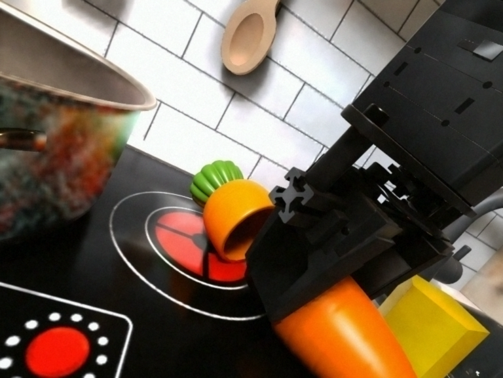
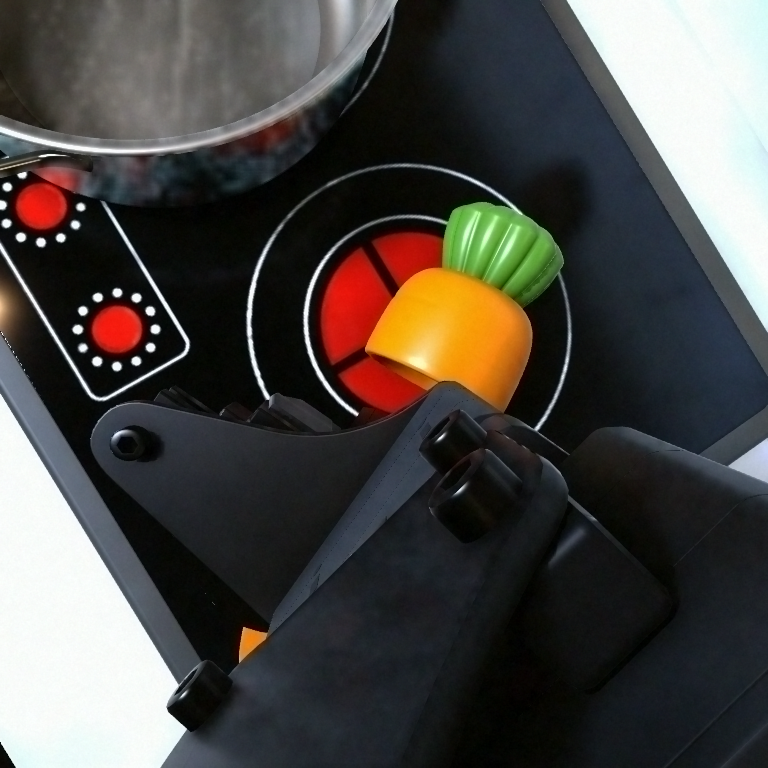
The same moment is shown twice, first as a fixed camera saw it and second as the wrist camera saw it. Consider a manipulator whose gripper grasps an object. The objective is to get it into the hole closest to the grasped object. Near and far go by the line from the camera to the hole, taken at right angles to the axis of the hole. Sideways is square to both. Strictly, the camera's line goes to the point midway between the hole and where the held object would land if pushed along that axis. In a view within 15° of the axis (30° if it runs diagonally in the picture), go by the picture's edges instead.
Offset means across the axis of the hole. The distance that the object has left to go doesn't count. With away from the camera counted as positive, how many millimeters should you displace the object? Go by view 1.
-4.3 mm
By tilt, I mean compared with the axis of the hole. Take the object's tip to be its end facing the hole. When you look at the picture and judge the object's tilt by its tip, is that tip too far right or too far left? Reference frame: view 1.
The tip is too far left.
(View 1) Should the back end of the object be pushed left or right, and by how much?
Left, 4°
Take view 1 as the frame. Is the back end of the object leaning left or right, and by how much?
Right, 4°
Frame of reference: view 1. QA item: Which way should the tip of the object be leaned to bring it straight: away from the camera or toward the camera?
The tip should be leaned 10° toward the camera.
